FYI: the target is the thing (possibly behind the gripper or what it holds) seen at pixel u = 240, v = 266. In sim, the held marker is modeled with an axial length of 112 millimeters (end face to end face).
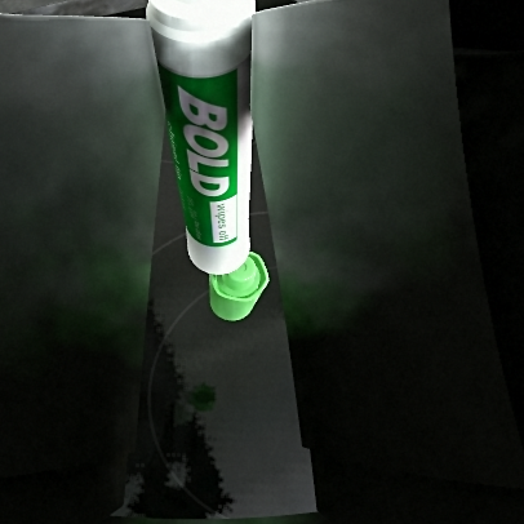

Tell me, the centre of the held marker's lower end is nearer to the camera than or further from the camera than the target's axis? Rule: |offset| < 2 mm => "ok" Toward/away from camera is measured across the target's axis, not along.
Further
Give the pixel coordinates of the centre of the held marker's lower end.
(218, 246)
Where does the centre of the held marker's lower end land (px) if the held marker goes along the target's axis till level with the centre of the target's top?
(217, 250)
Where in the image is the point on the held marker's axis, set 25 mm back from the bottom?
(215, 207)
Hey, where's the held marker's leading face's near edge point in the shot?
(212, 274)
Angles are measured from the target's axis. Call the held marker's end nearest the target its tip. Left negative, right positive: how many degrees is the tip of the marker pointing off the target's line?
5.0°
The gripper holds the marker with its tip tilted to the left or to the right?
The tip is tilted to the right.
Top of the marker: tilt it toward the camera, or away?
Away
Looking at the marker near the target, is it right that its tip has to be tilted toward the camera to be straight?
Yes
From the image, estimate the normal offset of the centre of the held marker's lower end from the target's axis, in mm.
9.0
